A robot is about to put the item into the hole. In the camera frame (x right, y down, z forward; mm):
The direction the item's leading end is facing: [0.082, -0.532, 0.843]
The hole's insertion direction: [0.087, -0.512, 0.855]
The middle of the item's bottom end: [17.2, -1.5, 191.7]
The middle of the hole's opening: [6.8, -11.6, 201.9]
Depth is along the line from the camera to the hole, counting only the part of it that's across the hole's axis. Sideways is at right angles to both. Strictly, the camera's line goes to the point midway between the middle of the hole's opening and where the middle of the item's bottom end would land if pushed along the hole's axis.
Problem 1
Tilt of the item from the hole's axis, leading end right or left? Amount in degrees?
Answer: 0 degrees
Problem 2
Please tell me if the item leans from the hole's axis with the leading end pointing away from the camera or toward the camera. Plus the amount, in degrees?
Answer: Toward, 1 degree
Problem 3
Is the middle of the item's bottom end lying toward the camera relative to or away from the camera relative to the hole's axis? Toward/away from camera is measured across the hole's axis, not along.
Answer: Away
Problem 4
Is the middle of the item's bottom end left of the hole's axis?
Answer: No
